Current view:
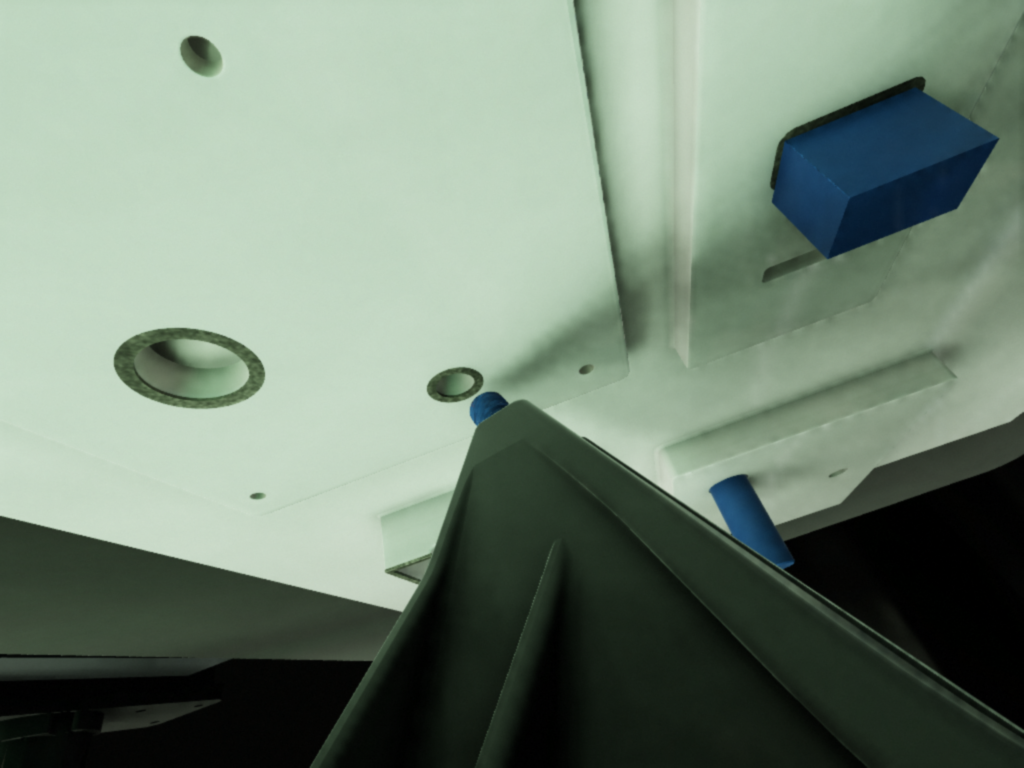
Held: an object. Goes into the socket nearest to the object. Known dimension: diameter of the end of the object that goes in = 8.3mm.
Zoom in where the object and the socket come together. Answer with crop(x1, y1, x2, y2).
crop(410, 330, 560, 480)
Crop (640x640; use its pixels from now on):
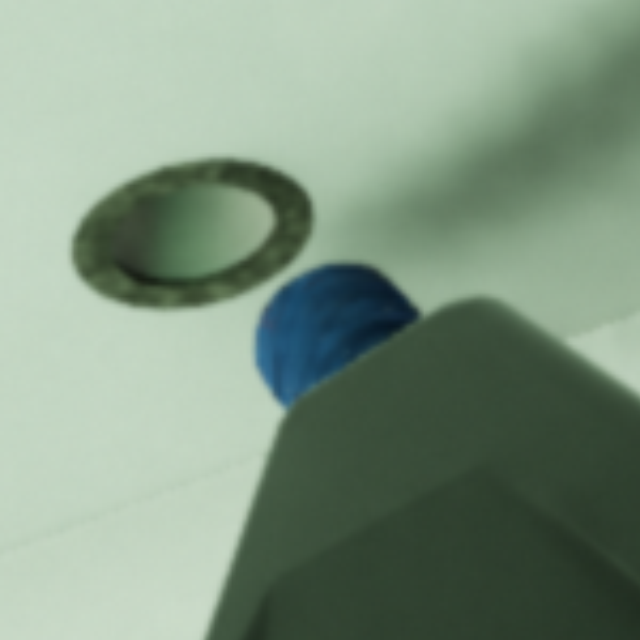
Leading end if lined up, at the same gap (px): (221, 358)
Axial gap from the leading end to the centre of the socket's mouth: 7.7 mm
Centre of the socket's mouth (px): (194, 238)
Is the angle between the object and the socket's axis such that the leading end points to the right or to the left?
Left
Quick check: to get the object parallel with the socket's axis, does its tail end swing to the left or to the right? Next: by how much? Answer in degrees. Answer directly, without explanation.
10 degrees left
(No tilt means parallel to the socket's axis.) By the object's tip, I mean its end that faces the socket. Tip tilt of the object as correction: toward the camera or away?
As correction, the tip should be tilted 32° toward the camera.
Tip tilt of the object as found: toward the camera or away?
As found, the tip is tilted 32° away from the camera.
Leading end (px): (329, 333)
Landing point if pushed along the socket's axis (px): (297, 214)
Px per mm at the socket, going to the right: 19.2
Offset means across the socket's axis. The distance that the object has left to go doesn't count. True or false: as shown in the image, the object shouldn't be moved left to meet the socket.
False
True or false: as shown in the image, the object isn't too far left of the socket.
True
